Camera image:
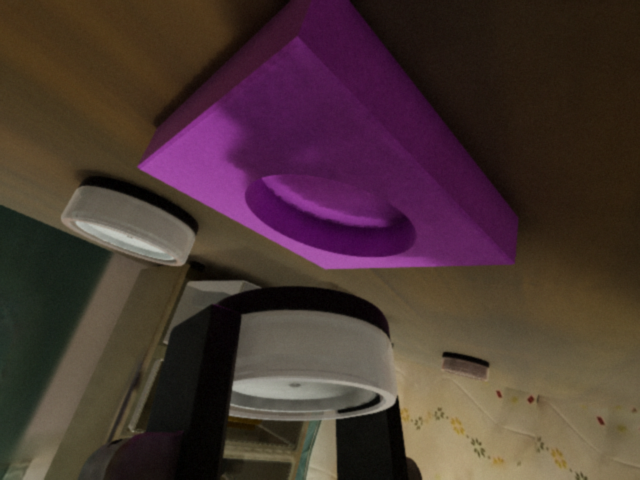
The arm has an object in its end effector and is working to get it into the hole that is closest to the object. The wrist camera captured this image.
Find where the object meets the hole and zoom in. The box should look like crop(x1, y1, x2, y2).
crop(150, 100, 500, 450)
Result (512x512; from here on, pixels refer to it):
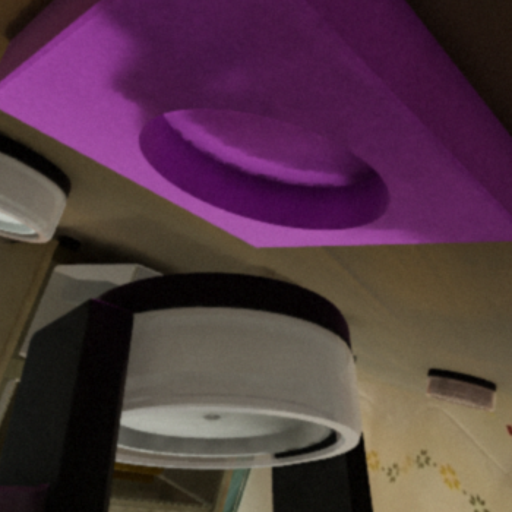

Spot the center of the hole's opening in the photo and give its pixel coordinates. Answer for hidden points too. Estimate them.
(260, 180)

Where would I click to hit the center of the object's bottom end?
(215, 332)

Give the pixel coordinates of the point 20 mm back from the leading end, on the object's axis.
(211, 428)

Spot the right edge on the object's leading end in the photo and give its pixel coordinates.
(341, 339)

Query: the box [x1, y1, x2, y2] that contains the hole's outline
[139, 108, 390, 230]

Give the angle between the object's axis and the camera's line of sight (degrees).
68°

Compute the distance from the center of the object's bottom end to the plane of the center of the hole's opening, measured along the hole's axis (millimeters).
36.9 mm

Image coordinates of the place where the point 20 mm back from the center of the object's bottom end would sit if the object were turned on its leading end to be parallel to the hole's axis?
(188, 427)

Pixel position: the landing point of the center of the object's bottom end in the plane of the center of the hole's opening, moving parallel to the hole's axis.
(257, 184)

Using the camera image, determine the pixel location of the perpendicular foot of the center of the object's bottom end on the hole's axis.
(217, 332)

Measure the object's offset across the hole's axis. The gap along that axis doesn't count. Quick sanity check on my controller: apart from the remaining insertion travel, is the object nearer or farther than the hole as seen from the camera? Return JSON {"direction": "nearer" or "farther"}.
{"direction": "farther"}

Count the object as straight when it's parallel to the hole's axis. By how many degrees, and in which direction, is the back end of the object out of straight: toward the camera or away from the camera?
17°, toward the camera

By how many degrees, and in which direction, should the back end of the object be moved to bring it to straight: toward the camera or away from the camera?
17°, away from the camera

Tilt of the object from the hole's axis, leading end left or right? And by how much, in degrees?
Left, 13°

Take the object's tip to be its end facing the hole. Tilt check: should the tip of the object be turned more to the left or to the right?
right
